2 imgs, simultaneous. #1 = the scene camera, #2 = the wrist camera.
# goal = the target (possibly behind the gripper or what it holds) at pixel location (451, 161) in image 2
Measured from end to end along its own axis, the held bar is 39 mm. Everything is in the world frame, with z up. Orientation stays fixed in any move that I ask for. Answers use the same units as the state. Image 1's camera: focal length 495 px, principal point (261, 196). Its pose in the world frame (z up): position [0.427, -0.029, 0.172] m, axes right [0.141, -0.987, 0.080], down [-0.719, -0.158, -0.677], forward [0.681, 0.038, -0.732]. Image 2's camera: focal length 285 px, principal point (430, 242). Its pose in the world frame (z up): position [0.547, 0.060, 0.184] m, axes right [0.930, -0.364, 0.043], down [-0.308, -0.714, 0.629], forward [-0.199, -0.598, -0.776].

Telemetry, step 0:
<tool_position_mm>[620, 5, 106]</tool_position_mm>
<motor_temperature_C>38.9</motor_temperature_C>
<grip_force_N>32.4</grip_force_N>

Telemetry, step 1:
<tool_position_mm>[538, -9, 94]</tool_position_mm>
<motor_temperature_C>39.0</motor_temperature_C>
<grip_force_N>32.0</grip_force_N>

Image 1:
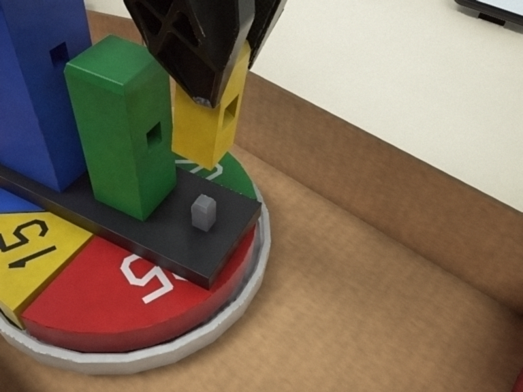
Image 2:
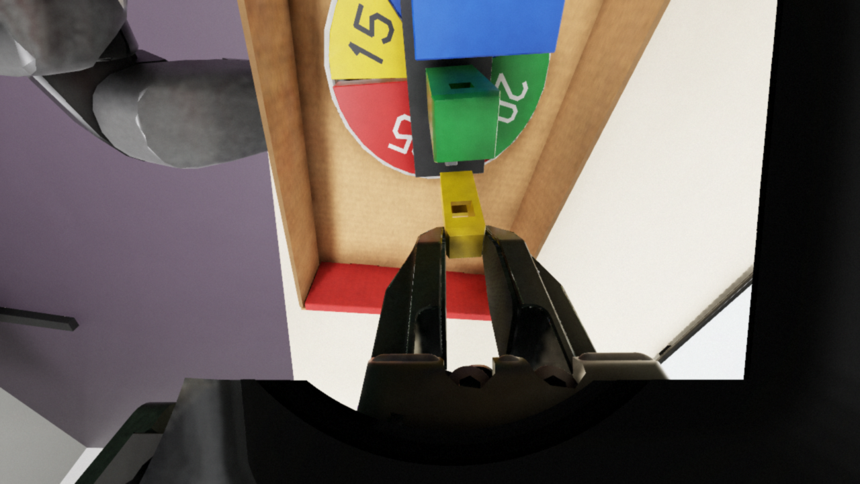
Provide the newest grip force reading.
32.0 N

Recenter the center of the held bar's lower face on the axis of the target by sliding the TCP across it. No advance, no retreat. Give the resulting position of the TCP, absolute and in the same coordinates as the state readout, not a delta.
[539, -9, 94]

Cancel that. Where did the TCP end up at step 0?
[620, 5, 106]
